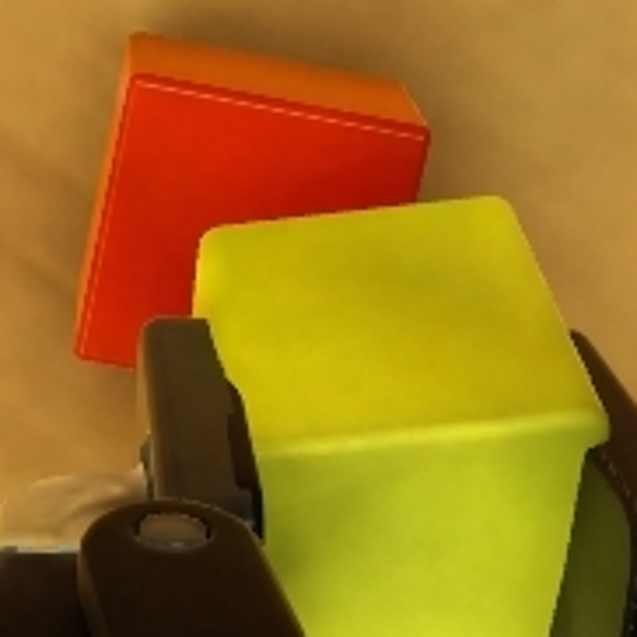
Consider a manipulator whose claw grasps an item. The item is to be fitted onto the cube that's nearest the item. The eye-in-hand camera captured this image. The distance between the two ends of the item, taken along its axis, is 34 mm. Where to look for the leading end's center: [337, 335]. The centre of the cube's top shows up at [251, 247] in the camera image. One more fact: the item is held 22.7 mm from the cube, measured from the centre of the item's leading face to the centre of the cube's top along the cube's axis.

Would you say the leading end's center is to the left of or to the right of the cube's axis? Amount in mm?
Right, 5.9 mm
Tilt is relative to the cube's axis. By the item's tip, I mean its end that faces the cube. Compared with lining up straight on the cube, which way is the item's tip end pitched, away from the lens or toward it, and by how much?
Toward the lens, 16.0°
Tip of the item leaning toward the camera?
Yes
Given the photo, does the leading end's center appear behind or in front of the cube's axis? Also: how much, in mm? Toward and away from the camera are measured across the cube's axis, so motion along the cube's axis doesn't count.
Behind, 4.1 mm
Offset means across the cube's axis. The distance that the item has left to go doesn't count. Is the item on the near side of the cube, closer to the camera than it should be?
No
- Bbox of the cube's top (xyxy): [72, 72, 436, 416]
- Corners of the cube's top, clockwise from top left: [127, 72], [436, 129], [371, 416], [72, 362]
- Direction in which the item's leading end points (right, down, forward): [-0.01, -0.47, 0.88]
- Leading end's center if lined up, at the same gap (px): [266, 311]
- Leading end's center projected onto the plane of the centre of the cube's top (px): [314, 268]
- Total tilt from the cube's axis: 16.1 degrees
